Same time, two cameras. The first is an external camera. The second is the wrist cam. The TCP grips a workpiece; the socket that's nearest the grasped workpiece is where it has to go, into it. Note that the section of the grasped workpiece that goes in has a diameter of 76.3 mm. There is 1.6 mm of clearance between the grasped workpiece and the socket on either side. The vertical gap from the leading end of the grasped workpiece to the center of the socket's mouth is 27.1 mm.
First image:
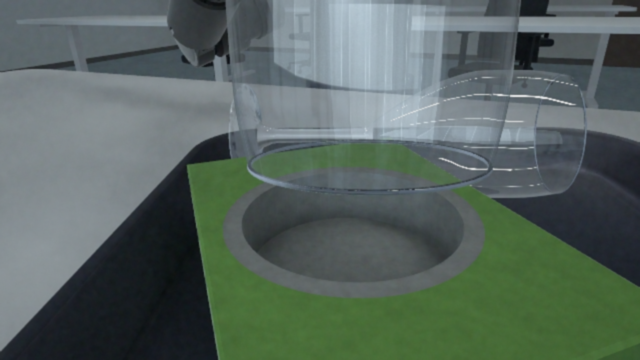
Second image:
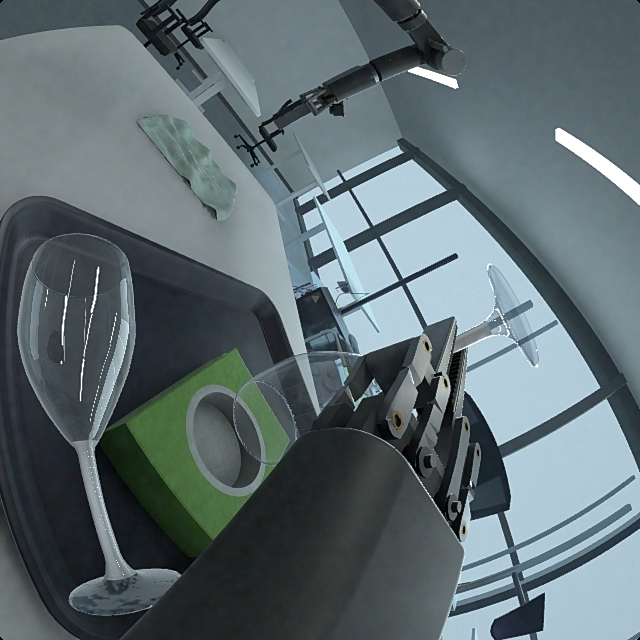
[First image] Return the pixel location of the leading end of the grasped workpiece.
[366, 162]
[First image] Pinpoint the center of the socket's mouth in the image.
[350, 214]
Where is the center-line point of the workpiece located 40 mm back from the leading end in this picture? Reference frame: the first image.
[368, 22]
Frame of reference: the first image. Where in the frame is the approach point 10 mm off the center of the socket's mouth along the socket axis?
[351, 189]
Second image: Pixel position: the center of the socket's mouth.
[230, 439]
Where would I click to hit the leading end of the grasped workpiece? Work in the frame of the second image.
[266, 422]
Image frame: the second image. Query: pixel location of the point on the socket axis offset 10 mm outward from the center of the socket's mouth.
[239, 436]
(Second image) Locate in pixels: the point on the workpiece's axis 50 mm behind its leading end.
[317, 403]
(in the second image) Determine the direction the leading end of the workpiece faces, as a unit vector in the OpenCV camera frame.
[-0.81, 0.44, 0.40]
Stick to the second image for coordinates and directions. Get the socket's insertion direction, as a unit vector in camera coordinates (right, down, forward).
[-0.87, 0.42, 0.25]
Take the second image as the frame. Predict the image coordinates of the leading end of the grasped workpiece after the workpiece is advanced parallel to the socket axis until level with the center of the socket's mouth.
[241, 431]
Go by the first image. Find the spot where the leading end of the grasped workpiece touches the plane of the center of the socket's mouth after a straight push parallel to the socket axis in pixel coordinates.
[363, 239]
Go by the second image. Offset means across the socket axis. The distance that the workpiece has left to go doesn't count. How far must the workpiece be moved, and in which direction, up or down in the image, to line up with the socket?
3.4 mm down
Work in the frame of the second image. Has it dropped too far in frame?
No
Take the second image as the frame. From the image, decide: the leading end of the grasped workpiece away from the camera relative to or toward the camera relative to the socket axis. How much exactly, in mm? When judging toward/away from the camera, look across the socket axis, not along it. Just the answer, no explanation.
Away, 17.3 mm
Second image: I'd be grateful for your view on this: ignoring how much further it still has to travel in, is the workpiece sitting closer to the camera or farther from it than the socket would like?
farther
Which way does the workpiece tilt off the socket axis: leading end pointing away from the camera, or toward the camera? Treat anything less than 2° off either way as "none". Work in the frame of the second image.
Away
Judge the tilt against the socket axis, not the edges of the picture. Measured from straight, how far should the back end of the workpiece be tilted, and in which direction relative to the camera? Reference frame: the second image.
9°, away from the camera
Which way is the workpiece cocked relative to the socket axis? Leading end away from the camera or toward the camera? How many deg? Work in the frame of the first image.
Toward, 9°
